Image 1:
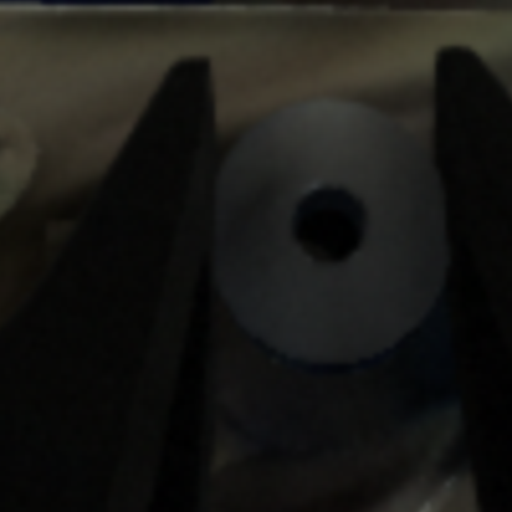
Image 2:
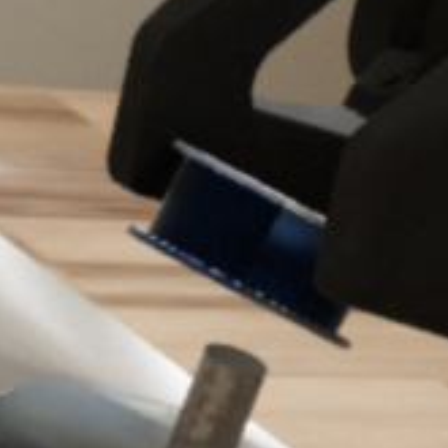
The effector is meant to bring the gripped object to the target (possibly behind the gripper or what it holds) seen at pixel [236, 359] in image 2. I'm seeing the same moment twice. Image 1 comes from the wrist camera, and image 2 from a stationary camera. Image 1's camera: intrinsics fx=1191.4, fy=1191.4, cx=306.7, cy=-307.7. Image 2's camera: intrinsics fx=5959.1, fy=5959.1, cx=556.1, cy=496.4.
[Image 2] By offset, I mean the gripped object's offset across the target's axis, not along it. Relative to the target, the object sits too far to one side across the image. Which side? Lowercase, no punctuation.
left

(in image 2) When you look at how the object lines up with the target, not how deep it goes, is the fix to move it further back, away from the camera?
No

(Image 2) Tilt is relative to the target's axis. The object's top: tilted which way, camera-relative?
Away from the camera.

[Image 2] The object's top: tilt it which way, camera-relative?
Toward the camera.

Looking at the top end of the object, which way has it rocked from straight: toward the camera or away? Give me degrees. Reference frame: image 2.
Away from the camera, 17°

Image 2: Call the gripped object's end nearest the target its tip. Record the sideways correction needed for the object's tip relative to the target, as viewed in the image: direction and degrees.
Right, 7°

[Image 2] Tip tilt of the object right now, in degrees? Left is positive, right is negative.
+7°
